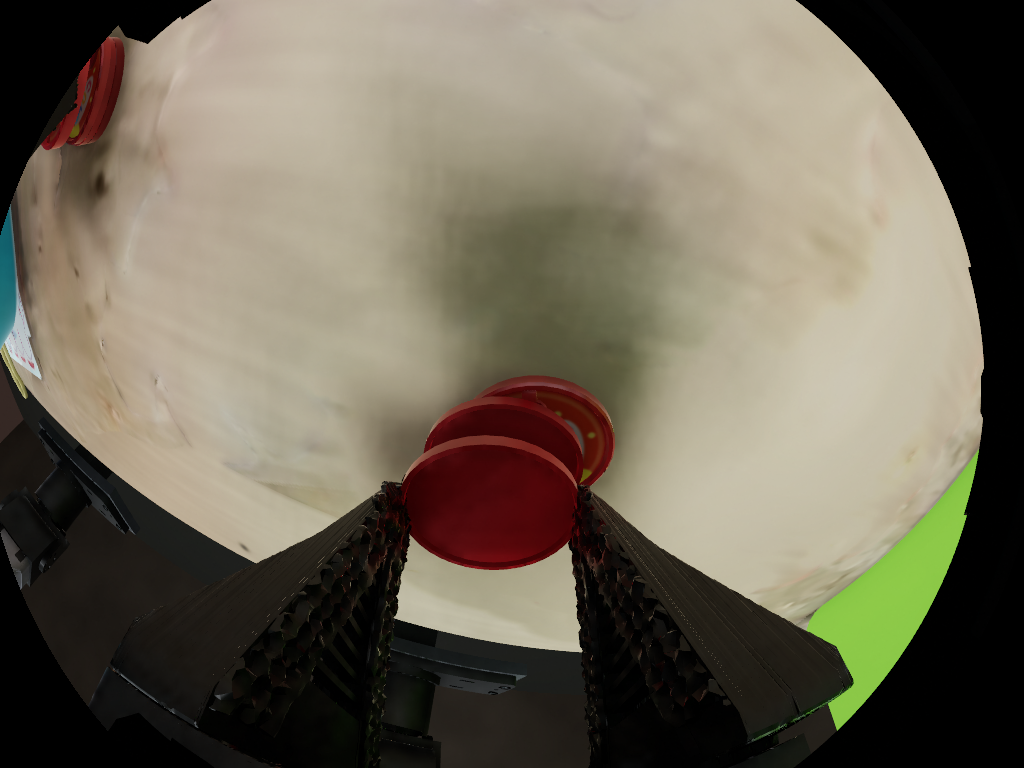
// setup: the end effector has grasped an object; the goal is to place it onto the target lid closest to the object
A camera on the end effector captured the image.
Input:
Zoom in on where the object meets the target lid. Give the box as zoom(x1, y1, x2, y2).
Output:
zoom(350, 270, 670, 590)
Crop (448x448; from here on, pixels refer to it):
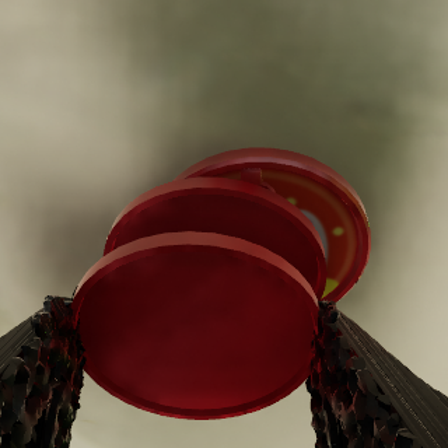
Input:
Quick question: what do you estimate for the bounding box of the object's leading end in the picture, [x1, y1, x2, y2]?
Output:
[72, 229, 320, 405]
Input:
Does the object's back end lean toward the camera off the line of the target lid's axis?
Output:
Yes
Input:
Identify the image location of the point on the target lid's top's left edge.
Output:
(102, 263)
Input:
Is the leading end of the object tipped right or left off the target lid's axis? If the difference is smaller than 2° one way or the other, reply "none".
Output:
Left
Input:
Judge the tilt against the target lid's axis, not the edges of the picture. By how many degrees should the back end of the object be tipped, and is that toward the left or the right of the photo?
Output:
3°, toward the left.
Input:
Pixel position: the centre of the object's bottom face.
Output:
(195, 331)
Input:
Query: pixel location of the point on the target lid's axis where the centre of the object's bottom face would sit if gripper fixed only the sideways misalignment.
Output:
(206, 333)
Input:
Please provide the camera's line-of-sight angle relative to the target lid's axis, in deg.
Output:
45°
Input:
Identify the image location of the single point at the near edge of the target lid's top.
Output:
(226, 188)
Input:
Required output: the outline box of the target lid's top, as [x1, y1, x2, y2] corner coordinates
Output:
[102, 188, 326, 349]
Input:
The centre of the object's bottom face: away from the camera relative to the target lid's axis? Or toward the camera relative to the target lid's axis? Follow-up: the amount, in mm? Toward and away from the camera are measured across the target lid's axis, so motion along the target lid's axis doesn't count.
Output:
0 mm
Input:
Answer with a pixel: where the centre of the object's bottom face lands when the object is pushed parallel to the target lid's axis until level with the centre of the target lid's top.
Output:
(203, 278)
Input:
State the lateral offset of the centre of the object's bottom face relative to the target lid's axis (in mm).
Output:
2 mm
